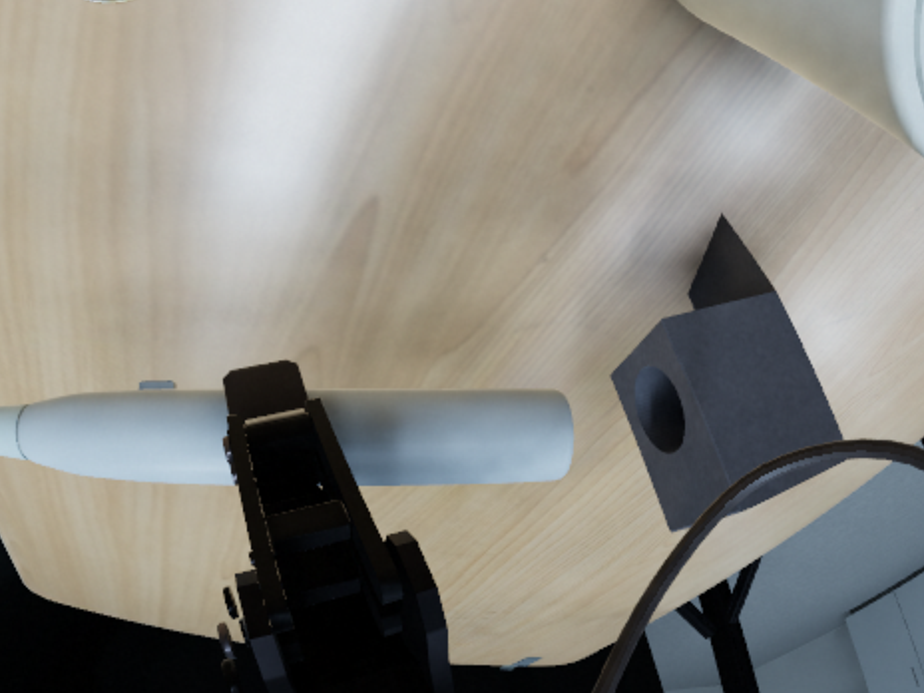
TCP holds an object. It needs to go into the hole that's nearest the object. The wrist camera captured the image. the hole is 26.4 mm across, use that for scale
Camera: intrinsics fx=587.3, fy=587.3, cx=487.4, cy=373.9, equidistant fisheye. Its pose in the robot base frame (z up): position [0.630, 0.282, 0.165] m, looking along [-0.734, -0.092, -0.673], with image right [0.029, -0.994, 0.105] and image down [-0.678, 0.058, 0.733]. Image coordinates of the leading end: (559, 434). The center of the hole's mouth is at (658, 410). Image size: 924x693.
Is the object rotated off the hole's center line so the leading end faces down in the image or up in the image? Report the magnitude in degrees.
down, 14°

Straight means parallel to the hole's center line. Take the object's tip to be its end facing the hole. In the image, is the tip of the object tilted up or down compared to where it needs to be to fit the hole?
down

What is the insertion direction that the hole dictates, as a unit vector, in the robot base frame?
[0.00, -0.97, -0.25]

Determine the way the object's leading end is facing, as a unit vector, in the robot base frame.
[-0.14, -0.99, -0.04]

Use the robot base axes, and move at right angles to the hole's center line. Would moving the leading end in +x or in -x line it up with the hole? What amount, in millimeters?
-x, 4.1 mm

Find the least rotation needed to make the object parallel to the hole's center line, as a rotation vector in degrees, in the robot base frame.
[12, -2, 8]
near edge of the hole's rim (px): (681, 402)
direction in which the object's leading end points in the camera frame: [0.98, 0.00, 0.22]
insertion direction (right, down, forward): [0.94, -0.24, 0.26]
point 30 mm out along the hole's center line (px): (566, 438)
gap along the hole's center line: 33.0 mm
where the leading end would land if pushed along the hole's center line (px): (662, 402)
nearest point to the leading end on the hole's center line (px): (556, 441)
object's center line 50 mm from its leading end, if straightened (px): (374, 486)
